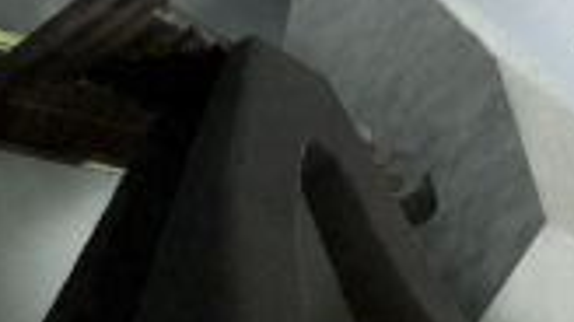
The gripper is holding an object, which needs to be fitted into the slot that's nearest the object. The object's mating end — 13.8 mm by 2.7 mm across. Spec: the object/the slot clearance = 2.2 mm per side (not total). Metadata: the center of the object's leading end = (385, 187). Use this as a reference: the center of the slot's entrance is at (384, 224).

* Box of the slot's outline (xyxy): [331, 170, 440, 277]
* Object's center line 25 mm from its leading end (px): (256, 116)
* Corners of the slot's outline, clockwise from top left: (331, 234), (430, 170), (440, 212), (338, 277)
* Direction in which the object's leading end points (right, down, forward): [0.67, 0.46, 0.58]
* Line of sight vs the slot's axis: 47.2 degrees
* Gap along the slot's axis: 2.9 mm
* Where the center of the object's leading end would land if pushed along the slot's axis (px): (399, 196)
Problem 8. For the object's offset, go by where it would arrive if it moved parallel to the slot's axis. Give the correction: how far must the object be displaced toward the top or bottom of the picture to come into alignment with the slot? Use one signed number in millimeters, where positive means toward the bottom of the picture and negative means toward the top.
+4.3 mm
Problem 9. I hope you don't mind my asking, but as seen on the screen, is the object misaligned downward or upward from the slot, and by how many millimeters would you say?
Upward, 4.3 mm
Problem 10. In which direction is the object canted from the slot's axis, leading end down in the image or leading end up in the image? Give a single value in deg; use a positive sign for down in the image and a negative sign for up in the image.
-1.3
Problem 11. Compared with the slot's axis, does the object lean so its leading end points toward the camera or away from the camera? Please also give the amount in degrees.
1.1 degrees away
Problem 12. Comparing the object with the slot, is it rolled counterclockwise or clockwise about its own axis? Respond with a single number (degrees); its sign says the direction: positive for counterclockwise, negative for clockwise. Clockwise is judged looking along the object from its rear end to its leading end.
-3.5
